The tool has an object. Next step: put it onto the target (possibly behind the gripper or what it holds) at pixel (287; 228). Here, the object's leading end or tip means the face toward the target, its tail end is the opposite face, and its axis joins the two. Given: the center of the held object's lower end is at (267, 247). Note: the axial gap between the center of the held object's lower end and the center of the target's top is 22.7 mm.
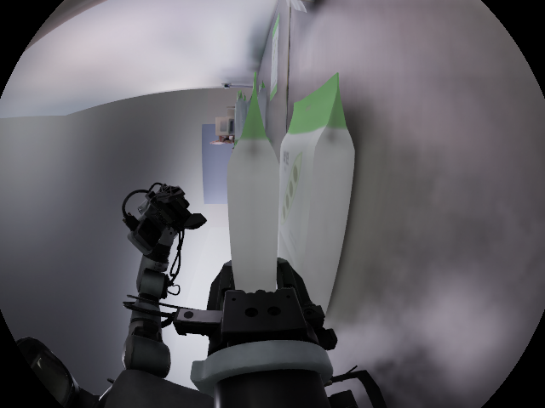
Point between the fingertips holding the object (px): (254, 259)
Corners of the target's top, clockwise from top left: (280, 143), (313, 145), (293, 329), (275, 262)
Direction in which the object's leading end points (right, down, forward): [0.99, -0.01, 0.12]
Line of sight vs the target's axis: 78.0°
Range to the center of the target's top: 22.4 cm
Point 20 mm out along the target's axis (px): (269, 228)
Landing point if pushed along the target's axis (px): (288, 246)

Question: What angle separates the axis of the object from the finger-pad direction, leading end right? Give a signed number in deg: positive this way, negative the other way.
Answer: 90.0

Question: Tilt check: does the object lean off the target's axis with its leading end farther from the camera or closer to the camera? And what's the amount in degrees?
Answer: Closer, 0.9°

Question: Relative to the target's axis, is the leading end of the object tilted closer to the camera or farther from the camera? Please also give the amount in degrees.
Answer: Closer, 0.9°

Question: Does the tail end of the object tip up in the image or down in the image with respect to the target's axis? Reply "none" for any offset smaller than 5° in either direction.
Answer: none

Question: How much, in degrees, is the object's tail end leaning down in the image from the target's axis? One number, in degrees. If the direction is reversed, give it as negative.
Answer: 0.1

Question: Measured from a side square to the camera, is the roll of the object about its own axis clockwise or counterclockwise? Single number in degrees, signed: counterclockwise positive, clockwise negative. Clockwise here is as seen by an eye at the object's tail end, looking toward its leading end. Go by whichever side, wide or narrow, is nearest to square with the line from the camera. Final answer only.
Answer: -29.0

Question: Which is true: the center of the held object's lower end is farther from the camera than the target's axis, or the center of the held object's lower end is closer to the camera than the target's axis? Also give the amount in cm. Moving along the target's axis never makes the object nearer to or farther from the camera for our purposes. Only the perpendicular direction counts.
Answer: Unclear from this view: somewhere between 2.50 cm closer and 0.30 cm closer. A closer look or another angle would help.

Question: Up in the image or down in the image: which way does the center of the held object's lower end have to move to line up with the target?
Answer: Up

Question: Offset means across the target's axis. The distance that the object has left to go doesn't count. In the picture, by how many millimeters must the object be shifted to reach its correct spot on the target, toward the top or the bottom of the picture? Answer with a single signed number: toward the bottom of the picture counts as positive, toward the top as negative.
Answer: -19.6 mm
